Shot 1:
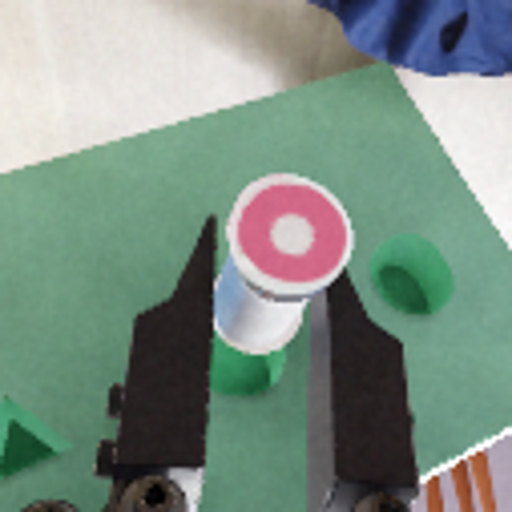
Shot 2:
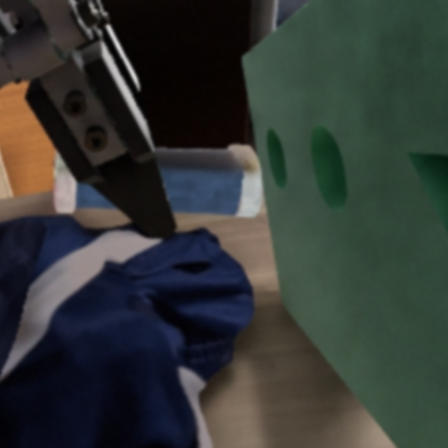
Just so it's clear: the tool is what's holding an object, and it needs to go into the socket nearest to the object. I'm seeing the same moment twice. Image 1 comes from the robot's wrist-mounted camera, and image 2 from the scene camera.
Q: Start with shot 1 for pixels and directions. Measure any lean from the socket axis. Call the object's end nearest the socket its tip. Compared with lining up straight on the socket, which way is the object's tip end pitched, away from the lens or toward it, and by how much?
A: Away from the lens, 7.9°

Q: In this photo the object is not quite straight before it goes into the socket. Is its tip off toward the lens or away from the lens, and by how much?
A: Away from the lens, 7.9°

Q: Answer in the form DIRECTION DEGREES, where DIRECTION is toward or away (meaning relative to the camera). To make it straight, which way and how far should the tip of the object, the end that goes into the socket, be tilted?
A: toward 7.9

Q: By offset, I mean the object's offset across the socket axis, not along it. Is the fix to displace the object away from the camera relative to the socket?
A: No

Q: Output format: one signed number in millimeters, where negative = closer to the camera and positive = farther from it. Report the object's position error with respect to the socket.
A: 2.5
